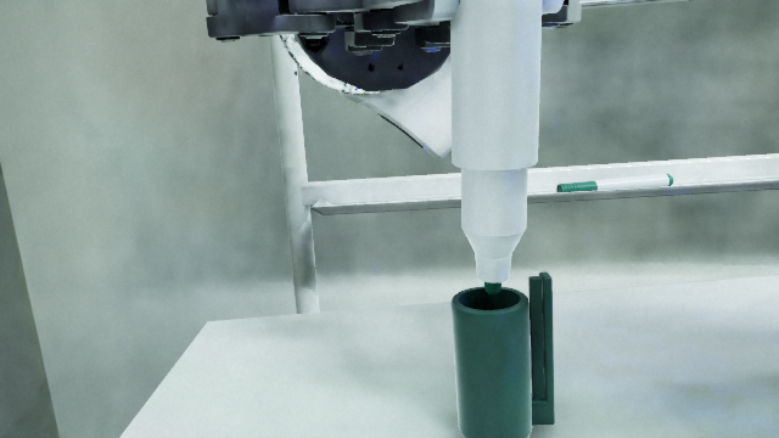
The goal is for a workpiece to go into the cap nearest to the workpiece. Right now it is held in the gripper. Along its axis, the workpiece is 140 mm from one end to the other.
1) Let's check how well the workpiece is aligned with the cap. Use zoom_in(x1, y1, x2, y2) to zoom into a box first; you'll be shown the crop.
zoom_in(360, 110, 580, 330)
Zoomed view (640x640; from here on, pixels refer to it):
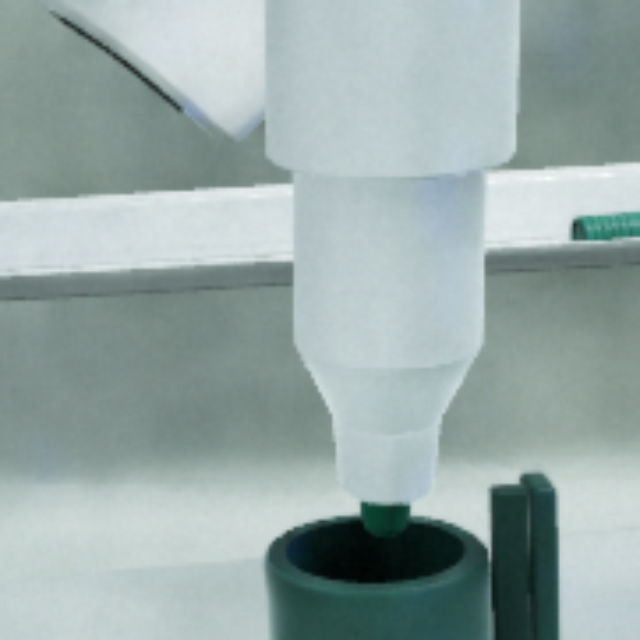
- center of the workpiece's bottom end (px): x=385, y=534
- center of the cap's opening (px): x=374, y=550
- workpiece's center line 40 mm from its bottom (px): x=389, y=11
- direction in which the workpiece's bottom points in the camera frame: [0.05, 0.95, 0.30]
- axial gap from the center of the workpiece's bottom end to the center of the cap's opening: 2.0 mm
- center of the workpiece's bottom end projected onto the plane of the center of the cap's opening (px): x=386, y=559
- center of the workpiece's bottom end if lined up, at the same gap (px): x=373, y=526

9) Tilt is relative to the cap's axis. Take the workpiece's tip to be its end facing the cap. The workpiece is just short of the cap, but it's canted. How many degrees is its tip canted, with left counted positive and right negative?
+2°

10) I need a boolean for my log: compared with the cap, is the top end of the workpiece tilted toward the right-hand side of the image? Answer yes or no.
yes

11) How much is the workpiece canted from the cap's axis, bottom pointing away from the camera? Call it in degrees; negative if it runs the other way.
5

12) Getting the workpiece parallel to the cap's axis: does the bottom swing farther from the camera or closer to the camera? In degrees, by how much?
closer, 5 degrees

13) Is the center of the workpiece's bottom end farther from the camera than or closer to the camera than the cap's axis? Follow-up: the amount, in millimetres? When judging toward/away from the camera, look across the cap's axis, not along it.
closer, 1.8 mm

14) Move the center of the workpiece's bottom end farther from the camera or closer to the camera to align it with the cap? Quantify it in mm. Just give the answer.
farther, 1.8 mm
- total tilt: 5 degrees
